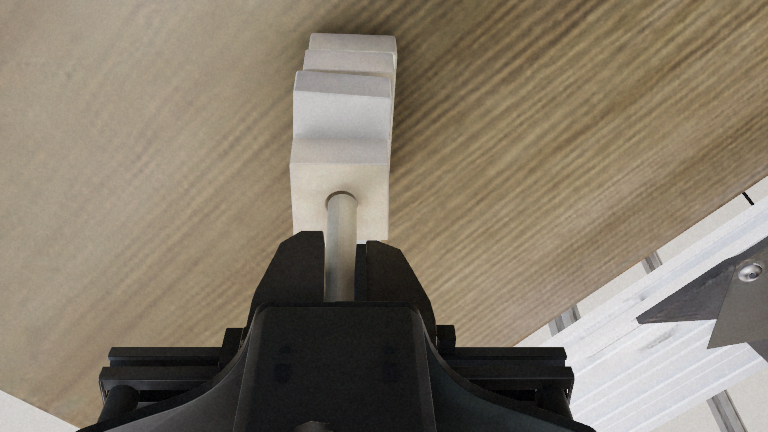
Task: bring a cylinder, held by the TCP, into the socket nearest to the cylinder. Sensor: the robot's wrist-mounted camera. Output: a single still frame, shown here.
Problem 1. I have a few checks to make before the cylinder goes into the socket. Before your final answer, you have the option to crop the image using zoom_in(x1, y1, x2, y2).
zoom_in(280, 180, 400, 300)
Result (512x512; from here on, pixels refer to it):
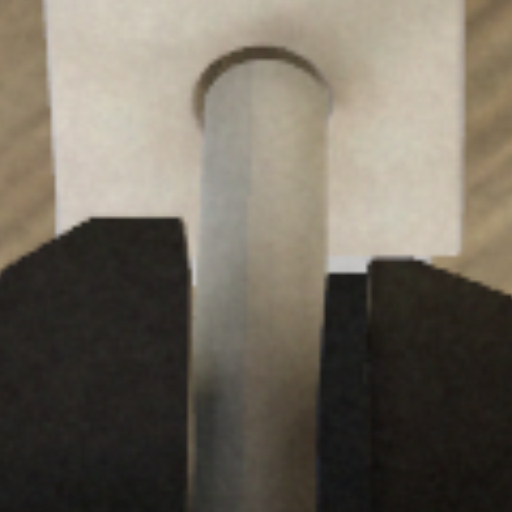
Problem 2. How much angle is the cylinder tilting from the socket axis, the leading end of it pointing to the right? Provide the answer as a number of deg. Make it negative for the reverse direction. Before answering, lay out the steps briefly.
Leading end at (266, 109)
30 mm back along its center line: (259, 385)
If it were straight, that would be at (257, 384)
The difference has a component of 1.5 px to the right
At about 15.75 px/mm, that's 1.5 / 15.75 = 0.1 mm
Its back end leans asin(0.1 / 30) = 0° that way
Answer: 0
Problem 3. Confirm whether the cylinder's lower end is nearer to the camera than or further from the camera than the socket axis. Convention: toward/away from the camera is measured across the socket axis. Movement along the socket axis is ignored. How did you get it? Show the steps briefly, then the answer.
Leading end at (266, 109), socket at (261, 104)
Gap along the axis ≈ 2.8 mm
Pushed straight in, it lands at (266, 86)
Its miss has a component of 18.1 px nearer to the camera
Scale that way ≈ 11.31 px/mm
Offset = 18.1 / 11.31 = 1.6 mm
Answer: nearer
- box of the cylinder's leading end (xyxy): [204, 58, 327, 158]
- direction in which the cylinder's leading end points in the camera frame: [-0.03, -0.60, 0.80]
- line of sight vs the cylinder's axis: 36°
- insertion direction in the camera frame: [-0.03, -0.60, 0.80]
